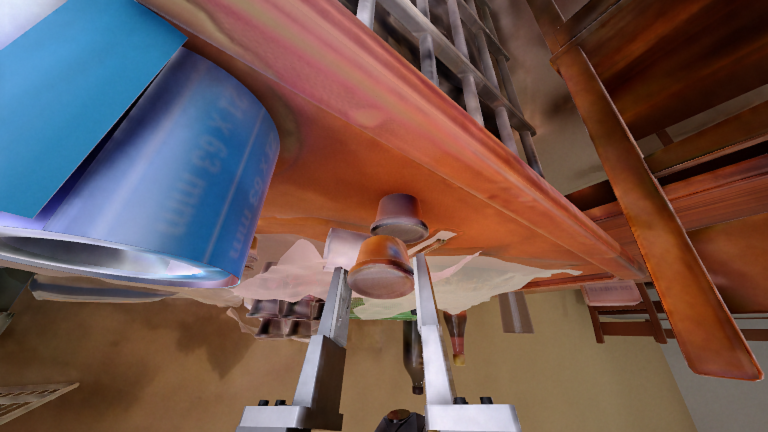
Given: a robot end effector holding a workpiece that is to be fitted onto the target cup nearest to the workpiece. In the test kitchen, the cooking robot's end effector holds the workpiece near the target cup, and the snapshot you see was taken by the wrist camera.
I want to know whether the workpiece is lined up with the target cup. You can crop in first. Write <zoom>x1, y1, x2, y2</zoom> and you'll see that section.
<zoom>280, 200, 450, 370</zoom>
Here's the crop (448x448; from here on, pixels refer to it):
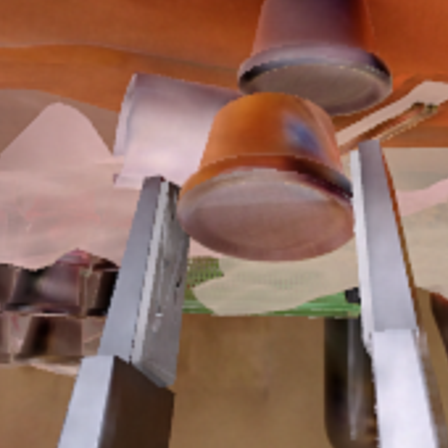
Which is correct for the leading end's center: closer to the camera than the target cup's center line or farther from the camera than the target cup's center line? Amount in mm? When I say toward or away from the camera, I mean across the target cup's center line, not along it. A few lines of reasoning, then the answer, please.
Leading end at [272, 128], target cup at [314, 92]
Gap along the axis ≈ 12.2 mm
Pushed straight on, it lands at [274, 83]
Its miss has a component of 8.6 px closer to the camera
Scale that way ≈ 1.45 px/mm
Offset = 8.6 / 1.45 = 5.9 mm
So: 5.9 mm closer
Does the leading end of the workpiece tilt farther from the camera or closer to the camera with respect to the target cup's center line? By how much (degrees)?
17° farther
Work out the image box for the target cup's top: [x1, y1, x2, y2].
[237, 60, 392, 118]
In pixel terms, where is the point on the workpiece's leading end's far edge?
[273, 161]
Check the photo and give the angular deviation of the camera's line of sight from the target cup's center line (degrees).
68
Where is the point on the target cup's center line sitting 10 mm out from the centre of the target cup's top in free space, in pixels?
[314, 128]
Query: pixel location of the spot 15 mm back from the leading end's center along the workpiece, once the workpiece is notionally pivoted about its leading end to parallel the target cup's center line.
[271, 188]
